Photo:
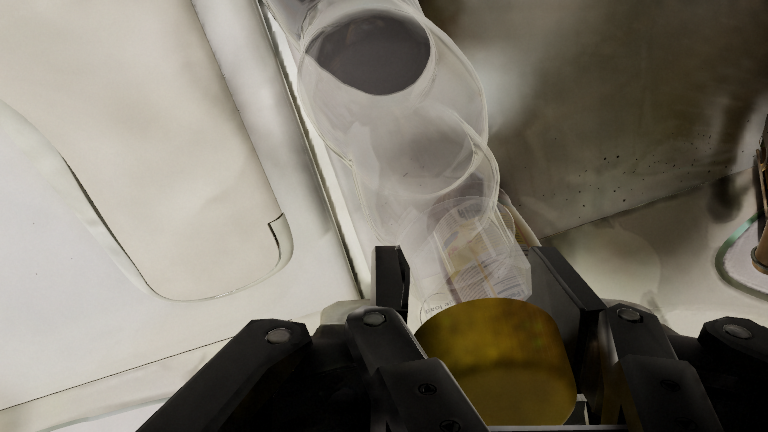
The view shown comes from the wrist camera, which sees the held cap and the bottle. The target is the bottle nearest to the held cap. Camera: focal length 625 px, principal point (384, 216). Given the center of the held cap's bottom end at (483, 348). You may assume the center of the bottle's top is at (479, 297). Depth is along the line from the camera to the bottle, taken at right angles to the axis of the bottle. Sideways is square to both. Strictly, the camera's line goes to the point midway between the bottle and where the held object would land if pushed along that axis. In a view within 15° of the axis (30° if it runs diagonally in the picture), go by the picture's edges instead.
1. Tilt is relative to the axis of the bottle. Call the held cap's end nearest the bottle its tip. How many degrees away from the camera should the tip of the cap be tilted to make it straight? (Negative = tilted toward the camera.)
-6.4°
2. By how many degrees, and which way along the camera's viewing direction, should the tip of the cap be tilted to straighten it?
6.4° toward the camera
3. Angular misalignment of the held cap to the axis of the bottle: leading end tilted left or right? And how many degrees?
9.3° right
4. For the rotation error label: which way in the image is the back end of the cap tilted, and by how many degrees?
Left, 9.3°
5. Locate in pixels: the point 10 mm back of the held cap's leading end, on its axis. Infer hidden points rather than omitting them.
(491, 385)
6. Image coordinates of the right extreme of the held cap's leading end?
(558, 327)
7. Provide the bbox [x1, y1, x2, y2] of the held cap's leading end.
[407, 296, 559, 392]
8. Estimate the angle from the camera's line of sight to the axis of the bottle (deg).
54.3
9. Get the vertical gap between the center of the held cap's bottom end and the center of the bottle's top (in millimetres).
14
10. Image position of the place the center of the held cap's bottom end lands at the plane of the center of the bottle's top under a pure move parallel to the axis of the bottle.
(463, 302)
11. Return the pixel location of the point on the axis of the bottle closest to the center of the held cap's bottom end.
(500, 342)
